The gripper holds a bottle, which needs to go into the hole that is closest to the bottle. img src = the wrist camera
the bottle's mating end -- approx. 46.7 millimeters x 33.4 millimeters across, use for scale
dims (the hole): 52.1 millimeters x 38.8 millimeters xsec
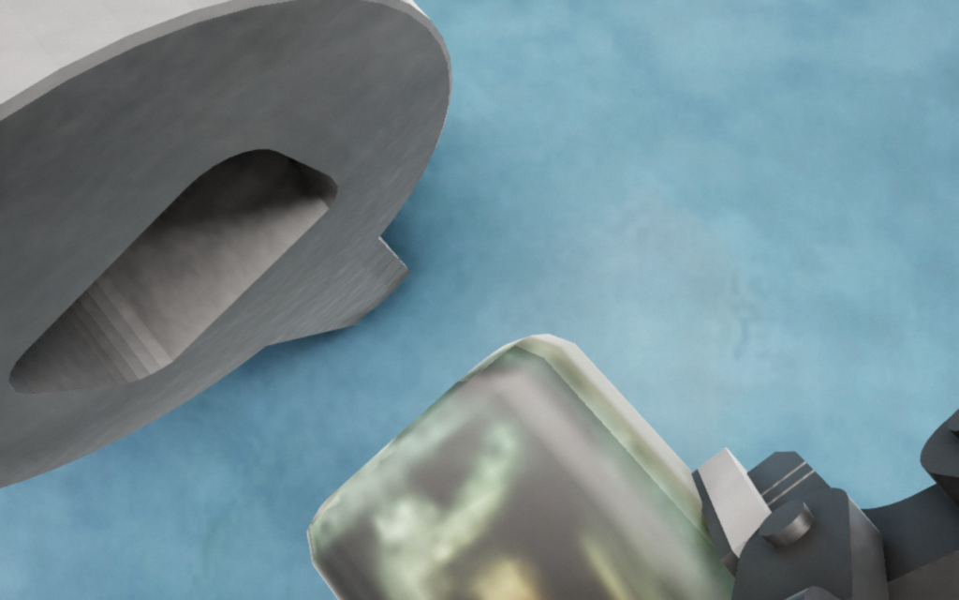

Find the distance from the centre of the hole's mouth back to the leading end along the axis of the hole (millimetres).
41.6 mm
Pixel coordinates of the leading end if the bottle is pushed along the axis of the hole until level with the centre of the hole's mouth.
(261, 217)
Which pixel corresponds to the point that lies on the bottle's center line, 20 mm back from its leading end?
(518, 529)
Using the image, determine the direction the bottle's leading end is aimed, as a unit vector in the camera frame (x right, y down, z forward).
[-0.64, -0.74, 0.17]
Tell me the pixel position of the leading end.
(430, 421)
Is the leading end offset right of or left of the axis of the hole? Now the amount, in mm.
Right, 14.7 mm
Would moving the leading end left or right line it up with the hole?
Left
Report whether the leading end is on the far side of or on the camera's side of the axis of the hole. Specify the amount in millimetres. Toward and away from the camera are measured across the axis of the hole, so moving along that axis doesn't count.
Camera's side, 2.6 mm
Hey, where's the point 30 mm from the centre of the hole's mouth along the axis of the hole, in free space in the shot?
(305, 428)
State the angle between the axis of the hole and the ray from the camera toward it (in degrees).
66.4°
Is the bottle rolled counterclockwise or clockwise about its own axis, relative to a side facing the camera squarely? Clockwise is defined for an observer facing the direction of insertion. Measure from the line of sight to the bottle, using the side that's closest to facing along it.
Counterclockwise
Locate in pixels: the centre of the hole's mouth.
(187, 280)
